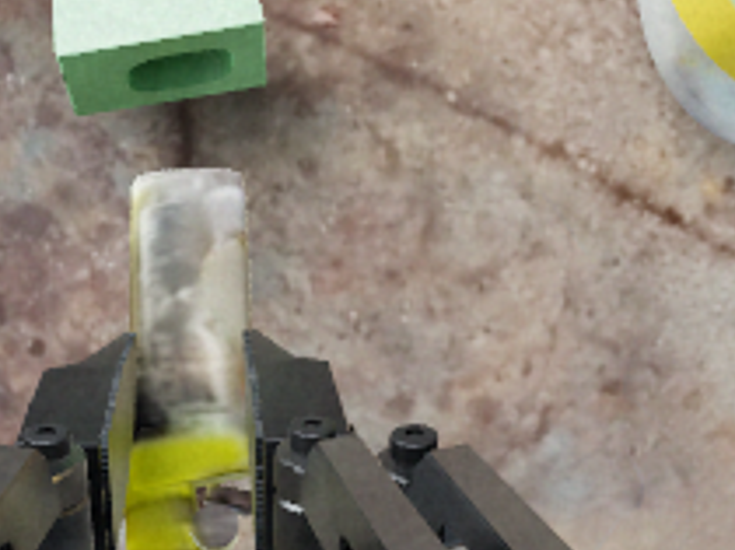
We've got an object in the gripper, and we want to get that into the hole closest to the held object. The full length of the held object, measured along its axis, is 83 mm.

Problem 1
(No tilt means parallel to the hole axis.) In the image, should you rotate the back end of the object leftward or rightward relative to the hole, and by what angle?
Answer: Rightward, 6°
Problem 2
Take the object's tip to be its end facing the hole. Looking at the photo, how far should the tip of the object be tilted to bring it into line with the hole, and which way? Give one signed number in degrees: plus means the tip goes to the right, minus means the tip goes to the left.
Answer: -6°
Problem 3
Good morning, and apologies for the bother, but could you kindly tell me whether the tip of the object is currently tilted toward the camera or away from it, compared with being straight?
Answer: Away
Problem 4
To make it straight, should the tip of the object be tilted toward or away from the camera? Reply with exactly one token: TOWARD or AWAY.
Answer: TOWARD
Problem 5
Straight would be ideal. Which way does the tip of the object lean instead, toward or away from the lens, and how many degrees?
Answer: Away from the lens, 5°
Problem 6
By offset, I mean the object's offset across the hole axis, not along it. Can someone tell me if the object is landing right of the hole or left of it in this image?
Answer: It's landing left of it.
